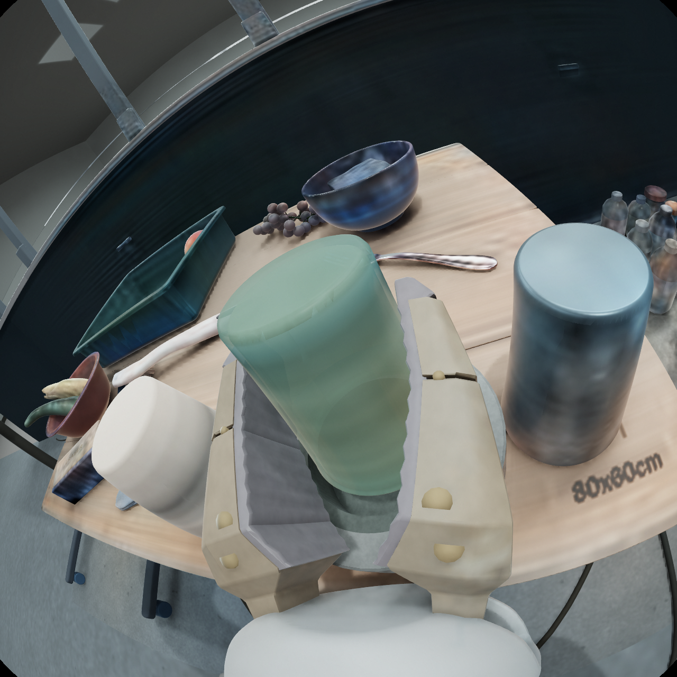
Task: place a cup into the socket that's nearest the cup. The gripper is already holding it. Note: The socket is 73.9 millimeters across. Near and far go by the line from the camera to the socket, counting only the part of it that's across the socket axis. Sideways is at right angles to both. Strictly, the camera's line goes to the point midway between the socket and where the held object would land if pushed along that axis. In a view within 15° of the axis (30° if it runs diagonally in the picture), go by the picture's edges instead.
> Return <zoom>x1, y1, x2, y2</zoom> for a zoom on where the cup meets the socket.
<zoom>120, 220, 530, 630</zoom>
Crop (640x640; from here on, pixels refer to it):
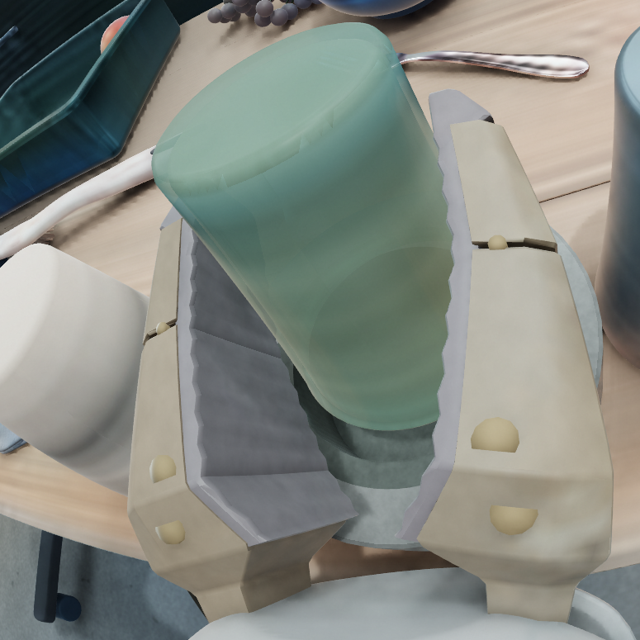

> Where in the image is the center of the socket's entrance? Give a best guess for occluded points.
(396,345)

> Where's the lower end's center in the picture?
(405,324)

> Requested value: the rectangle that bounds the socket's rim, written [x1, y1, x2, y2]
[293, 246, 514, 461]

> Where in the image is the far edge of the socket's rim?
(340,277)

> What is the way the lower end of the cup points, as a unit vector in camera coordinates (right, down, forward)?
[0.43, 0.72, 0.55]

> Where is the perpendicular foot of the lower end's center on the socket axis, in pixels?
(389,337)

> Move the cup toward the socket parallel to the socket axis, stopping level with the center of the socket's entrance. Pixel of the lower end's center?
(412,332)

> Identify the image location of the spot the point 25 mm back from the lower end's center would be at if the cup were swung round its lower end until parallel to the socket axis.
(373,283)

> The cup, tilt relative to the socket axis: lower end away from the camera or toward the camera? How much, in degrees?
6° toward

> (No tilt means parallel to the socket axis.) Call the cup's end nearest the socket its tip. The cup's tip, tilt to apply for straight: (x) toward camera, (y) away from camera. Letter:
y

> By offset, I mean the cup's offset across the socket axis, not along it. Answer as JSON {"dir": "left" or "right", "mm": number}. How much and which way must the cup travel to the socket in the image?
{"dir": "left", "mm": 6}

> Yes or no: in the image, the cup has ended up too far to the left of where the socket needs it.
No
